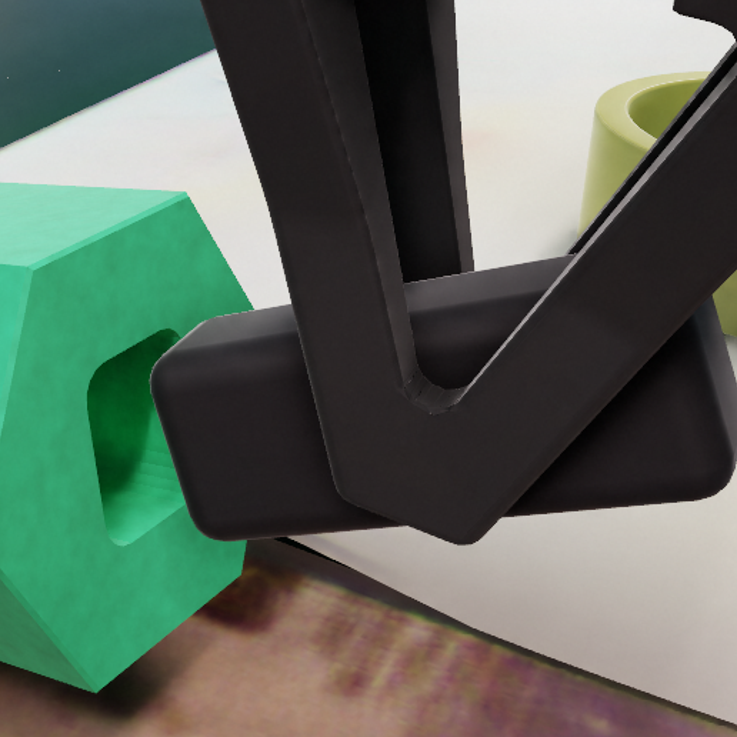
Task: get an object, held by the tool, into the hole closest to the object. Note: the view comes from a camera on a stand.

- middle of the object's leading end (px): (191, 429)
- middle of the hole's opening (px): (146, 435)
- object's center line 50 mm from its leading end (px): (638, 370)
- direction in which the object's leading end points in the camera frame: [-0.82, 0.21, 0.53]
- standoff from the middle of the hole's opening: 10.3 mm
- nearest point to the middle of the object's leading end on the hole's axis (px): (215, 448)
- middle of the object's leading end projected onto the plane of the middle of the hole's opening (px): (121, 417)
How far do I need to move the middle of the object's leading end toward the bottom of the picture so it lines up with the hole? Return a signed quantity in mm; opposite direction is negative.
+1.6
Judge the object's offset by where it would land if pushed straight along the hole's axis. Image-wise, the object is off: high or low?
High
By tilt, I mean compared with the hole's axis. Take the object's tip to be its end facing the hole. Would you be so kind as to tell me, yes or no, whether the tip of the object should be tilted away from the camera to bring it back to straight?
Yes
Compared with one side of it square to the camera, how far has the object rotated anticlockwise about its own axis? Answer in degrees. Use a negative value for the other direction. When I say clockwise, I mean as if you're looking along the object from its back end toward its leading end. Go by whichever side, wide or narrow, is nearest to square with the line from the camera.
+19
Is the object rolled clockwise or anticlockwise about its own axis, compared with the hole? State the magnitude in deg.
0°
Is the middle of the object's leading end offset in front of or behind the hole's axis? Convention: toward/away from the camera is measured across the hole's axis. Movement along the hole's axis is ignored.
in front
